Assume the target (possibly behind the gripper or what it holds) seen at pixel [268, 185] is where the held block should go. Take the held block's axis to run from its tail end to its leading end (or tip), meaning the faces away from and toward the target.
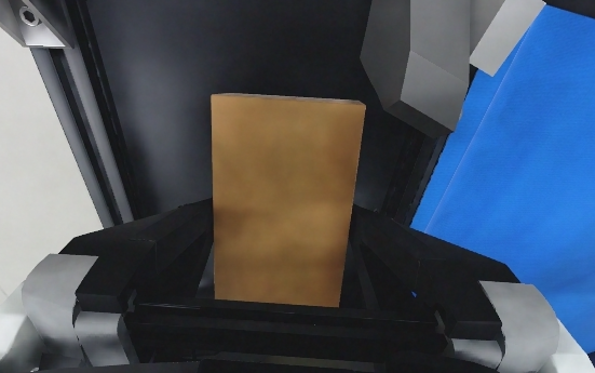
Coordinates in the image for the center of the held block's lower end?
(286, 201)
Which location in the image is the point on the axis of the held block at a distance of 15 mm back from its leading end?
(286, 210)
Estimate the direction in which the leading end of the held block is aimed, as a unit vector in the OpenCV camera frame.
[0.05, -0.35, 0.94]
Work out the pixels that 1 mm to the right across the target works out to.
1.6
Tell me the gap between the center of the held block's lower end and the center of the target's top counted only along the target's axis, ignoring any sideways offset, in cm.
3.40
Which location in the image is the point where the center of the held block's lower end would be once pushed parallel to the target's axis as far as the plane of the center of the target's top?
(280, 165)
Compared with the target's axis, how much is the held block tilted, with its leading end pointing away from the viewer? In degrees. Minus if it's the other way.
22
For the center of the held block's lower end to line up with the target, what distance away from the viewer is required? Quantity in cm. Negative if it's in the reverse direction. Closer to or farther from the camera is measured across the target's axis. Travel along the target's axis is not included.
1.32
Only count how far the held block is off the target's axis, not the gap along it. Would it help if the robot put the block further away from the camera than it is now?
Yes
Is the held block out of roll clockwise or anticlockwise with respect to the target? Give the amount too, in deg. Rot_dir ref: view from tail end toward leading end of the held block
1° clockwise
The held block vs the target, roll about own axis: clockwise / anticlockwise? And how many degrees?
1° clockwise
